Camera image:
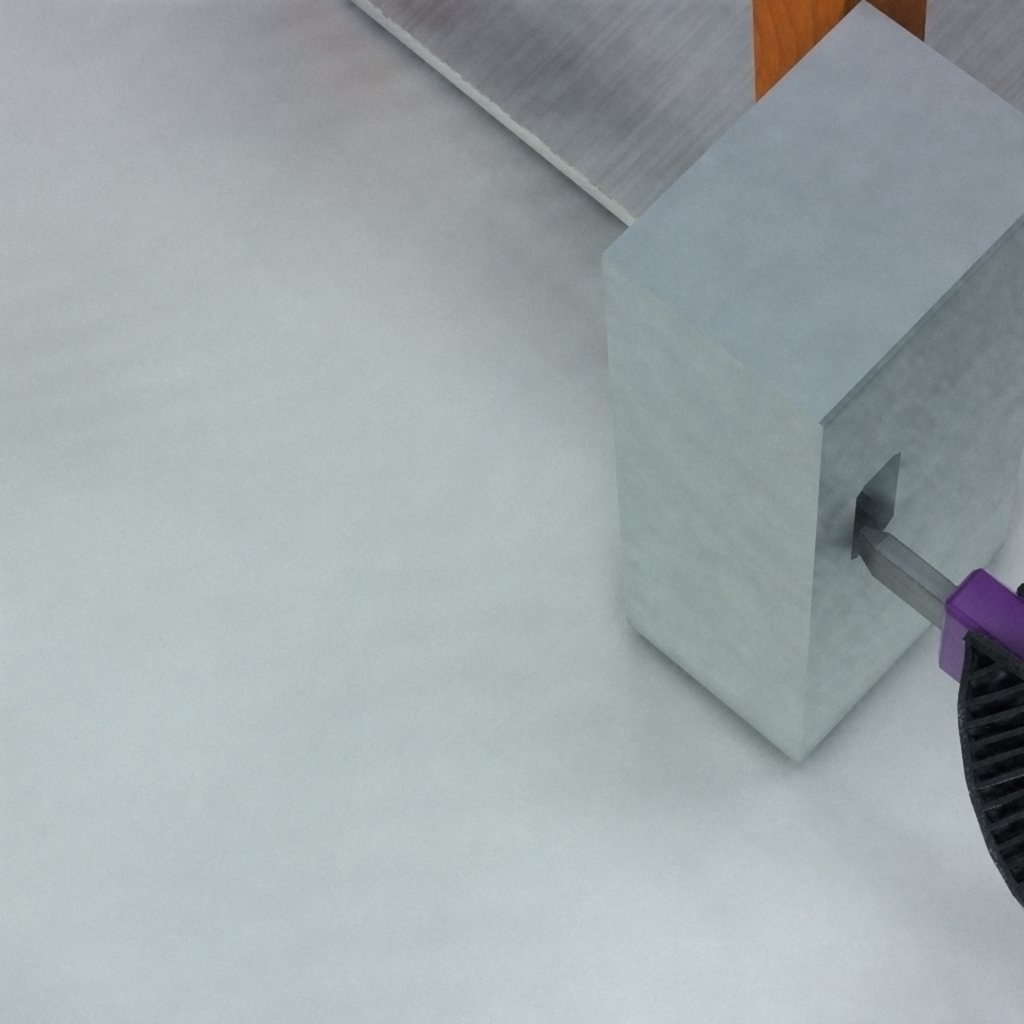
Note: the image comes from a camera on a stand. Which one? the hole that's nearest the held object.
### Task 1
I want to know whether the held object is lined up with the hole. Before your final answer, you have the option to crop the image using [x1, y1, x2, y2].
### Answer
[730, 340, 1010, 620]
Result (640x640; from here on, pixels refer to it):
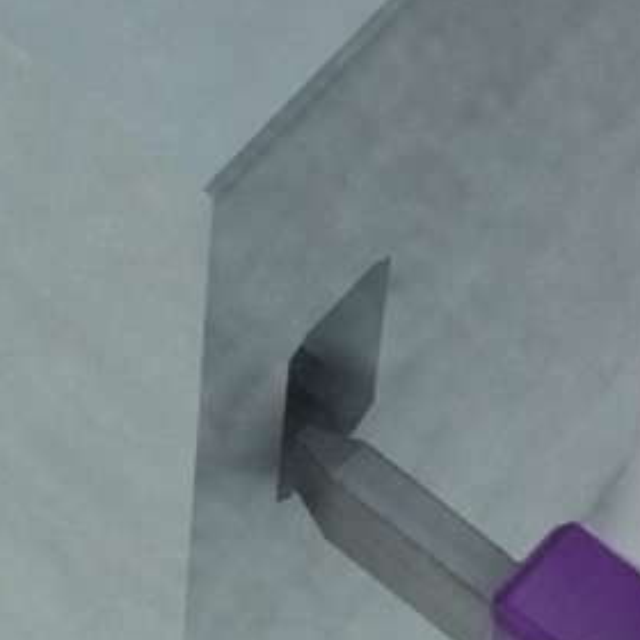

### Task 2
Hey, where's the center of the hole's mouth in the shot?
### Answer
(332, 382)

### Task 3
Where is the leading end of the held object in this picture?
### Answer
(297, 453)

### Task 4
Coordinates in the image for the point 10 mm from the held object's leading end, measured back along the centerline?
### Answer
(417, 548)

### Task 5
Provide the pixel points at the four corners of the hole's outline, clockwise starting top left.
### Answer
(392, 244), (372, 411), (274, 514), (289, 351)

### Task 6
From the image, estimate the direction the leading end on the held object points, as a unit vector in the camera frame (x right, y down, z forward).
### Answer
[-0.73, -0.60, 0.33]

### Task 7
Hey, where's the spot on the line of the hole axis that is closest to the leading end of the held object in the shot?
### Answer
(341, 389)

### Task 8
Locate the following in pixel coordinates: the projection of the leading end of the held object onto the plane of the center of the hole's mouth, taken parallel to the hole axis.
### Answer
(288, 446)

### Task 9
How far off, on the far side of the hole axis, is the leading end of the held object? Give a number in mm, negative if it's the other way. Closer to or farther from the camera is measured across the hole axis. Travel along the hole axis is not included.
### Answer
+1.5
